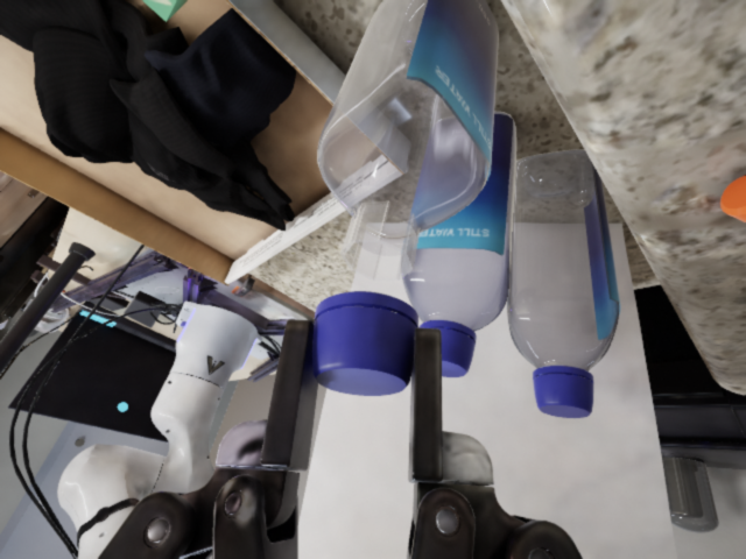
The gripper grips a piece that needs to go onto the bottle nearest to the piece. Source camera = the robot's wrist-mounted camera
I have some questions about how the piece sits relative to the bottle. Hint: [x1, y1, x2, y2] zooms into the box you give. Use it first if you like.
[200, 180, 470, 450]
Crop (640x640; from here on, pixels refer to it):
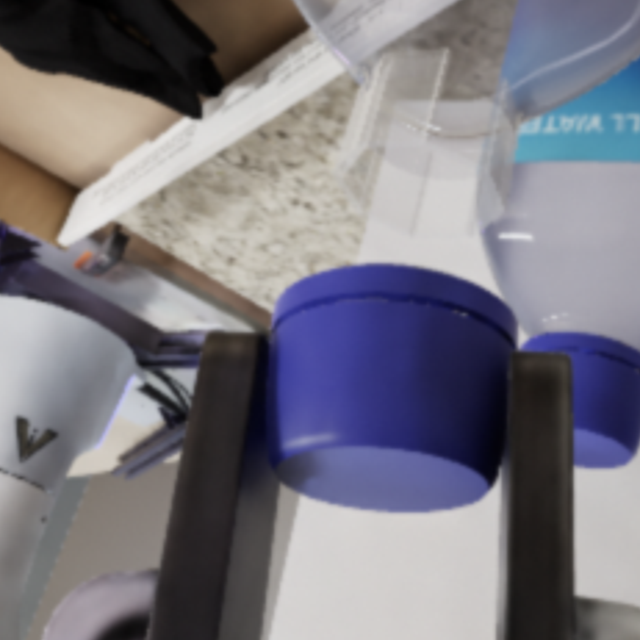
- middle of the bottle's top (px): (418, 193)
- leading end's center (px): (396, 319)
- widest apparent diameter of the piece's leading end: 245 px
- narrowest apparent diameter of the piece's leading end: 110 px
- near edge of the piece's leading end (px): (411, 258)
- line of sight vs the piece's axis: 63°
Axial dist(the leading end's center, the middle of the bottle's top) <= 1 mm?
no
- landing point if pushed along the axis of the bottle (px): (430, 175)
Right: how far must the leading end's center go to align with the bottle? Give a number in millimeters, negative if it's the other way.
-1.1
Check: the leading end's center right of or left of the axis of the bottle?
right
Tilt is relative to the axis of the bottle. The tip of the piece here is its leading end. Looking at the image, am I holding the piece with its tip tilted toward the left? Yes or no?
Yes
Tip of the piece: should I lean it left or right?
Right.
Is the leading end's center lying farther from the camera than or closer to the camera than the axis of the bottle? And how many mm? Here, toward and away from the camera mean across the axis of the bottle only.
closer, 5.2 mm
